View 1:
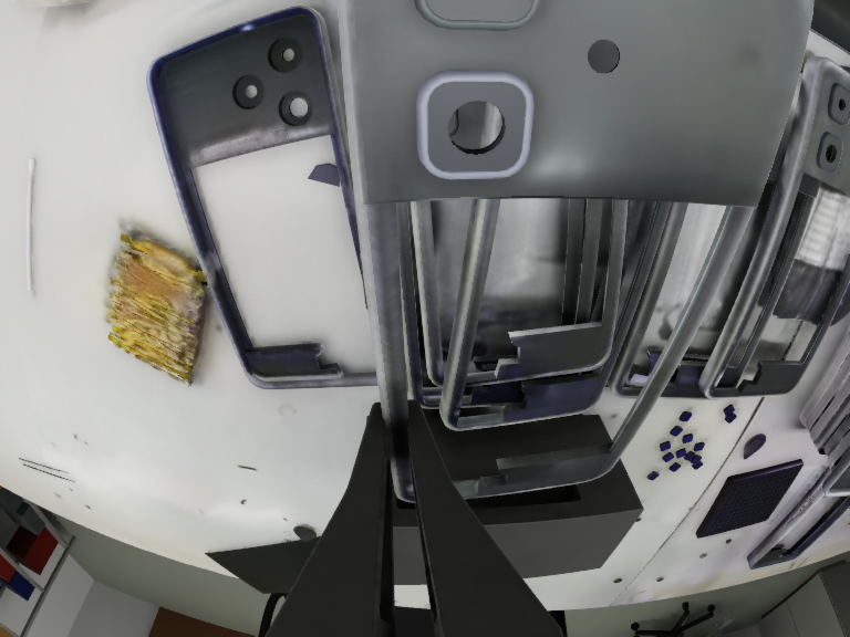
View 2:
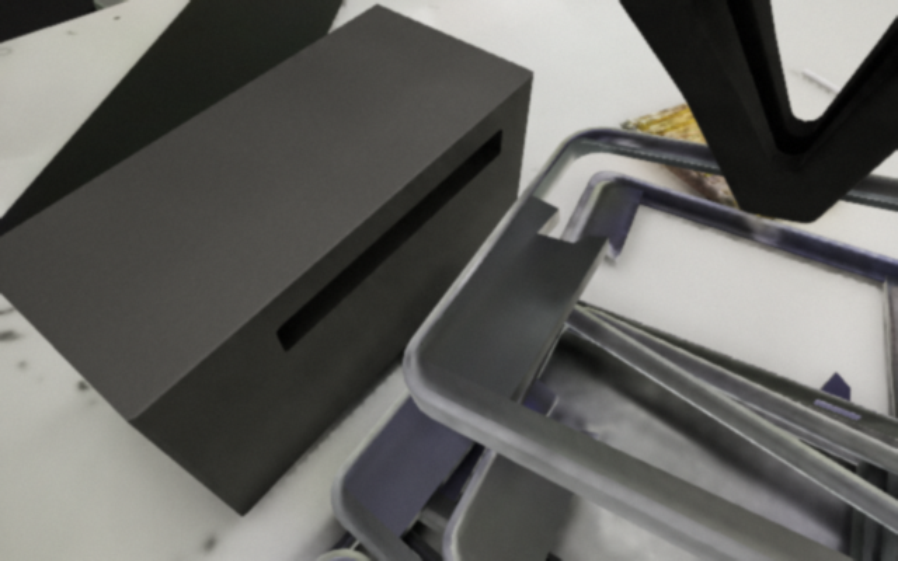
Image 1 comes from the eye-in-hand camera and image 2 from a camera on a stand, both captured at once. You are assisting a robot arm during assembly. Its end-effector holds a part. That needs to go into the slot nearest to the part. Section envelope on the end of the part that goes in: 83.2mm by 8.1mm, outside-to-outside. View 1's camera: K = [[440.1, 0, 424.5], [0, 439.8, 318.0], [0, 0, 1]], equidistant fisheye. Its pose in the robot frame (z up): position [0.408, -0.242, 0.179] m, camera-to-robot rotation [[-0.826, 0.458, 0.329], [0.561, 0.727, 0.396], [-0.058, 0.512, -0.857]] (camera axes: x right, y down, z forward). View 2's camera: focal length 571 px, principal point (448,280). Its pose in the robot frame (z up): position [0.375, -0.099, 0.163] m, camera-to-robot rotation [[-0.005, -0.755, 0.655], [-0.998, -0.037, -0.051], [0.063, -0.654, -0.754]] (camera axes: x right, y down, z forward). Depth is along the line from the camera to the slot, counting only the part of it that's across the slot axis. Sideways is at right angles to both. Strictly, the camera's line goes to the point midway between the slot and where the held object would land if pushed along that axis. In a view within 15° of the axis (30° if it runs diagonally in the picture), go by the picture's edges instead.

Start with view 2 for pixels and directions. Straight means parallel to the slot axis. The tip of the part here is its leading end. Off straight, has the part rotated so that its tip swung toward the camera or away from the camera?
Away from the camera

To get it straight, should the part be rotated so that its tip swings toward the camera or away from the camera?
Toward the camera

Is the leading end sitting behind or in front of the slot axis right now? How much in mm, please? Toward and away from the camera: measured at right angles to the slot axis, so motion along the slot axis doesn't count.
9.4 mm in front

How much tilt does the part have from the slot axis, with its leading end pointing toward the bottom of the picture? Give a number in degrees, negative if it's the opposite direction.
11

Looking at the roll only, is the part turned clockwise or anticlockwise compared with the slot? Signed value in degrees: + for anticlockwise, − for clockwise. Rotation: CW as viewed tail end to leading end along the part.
2

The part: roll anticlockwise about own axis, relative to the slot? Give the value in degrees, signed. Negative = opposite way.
2
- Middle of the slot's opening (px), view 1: (492,498)
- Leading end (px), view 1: (505,486)
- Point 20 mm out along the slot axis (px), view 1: (501,470)
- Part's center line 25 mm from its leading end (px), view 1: (515,455)
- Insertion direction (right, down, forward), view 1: [-0.07, 0.85, 0.51]
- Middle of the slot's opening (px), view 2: (405,228)
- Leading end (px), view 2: (495,240)
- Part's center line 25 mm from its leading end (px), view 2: (603,273)
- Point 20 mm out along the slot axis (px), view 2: (468,266)
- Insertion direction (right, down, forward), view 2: [-0.79, -0.50, 0.37]
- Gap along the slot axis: 25.9 mm
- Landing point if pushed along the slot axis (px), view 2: (407,188)
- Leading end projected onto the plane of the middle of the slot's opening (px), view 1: (492,521)

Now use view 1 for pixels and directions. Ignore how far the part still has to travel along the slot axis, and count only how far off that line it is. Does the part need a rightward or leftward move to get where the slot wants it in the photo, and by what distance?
Leftward, 3.4 mm
